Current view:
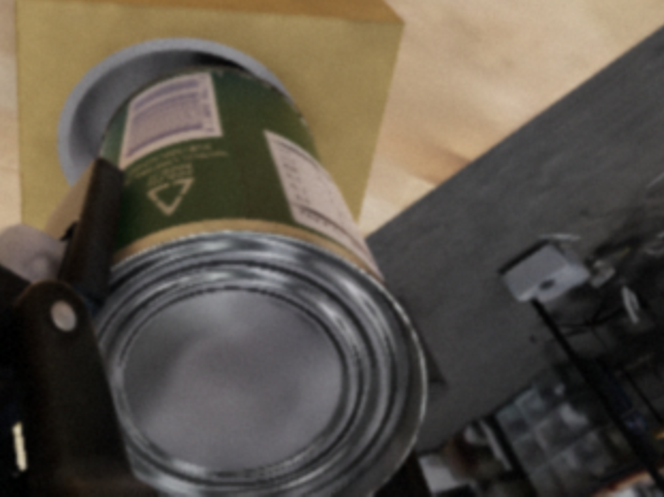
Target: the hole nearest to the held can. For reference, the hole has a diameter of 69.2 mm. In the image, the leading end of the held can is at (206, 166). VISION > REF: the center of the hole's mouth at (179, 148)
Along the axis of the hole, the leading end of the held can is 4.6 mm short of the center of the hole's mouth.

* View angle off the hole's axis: 37 degrees

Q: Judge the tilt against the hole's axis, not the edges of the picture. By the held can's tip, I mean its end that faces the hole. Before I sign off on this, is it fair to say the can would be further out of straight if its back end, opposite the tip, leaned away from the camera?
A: No

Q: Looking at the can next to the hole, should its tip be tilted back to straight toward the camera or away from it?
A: Its tip should be tilted back toward the camera.
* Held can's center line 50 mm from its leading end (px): (220, 288)
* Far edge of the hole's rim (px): (184, 235)
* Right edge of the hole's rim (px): (290, 144)
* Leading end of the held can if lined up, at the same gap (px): (179, 158)
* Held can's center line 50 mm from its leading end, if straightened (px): (218, 312)
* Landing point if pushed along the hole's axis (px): (205, 157)

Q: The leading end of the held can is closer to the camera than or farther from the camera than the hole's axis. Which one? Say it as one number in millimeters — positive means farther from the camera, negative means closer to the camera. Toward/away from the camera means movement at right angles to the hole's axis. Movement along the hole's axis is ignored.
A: 3.4

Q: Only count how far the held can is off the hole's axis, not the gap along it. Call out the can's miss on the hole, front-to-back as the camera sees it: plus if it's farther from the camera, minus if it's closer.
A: +3.4 mm
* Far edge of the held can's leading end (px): (210, 260)

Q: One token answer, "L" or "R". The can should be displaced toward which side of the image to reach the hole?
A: L

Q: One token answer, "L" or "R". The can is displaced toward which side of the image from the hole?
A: R
